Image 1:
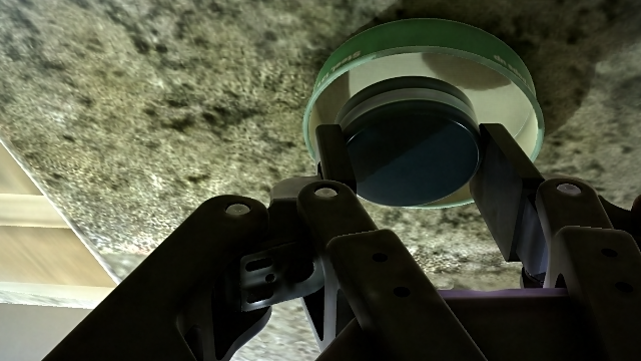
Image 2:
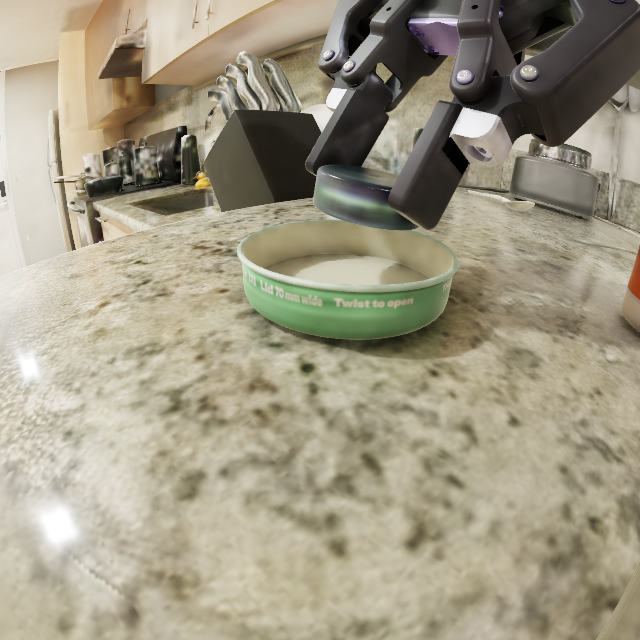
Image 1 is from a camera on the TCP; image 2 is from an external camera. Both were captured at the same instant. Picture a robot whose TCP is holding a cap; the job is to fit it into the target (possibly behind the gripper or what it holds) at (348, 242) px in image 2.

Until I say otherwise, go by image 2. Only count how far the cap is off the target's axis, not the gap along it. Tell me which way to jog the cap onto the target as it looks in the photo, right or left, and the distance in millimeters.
Left, 5.9 millimeters
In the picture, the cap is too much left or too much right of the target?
Too much right
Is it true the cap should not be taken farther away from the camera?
Yes
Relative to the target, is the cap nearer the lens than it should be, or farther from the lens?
Farther
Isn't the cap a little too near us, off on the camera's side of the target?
No
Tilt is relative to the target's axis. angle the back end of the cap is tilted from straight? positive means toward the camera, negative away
+4.4°
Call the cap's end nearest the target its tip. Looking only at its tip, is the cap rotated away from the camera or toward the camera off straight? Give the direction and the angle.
Away from the camera, 4.4°
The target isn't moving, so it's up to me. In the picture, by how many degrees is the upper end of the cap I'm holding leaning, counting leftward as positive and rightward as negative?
-7.3°
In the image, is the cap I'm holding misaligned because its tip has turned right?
No
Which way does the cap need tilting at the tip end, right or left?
Right
